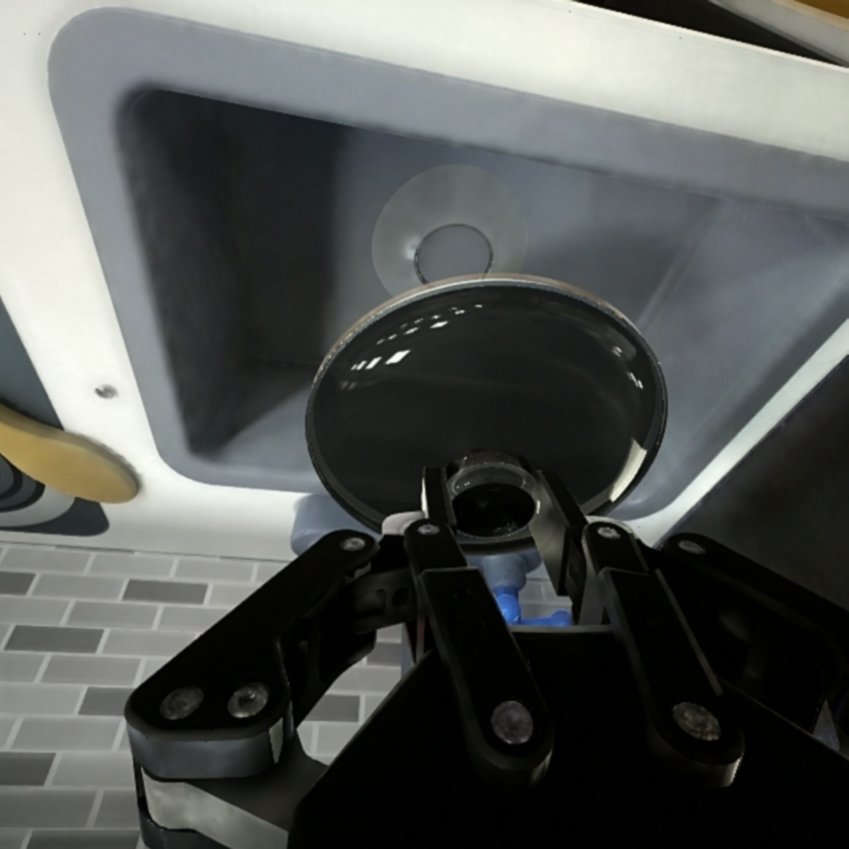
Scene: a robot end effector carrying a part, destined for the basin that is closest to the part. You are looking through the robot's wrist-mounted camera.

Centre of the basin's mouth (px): (472, 370)
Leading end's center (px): (481, 433)
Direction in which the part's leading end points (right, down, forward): [0.00, -0.68, 0.74]
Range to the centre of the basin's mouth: 20.4 cm
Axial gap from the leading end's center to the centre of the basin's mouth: 27.1 mm
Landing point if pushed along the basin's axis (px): (475, 382)
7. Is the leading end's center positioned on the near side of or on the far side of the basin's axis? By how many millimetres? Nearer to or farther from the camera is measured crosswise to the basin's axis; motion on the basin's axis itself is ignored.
Far side, 6.3 mm
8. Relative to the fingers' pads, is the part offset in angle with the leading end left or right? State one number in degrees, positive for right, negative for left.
0.5
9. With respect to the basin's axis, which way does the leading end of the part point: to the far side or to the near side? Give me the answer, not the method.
Far side
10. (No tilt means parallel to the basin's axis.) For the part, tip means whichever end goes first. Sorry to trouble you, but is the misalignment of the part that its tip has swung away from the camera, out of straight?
Yes
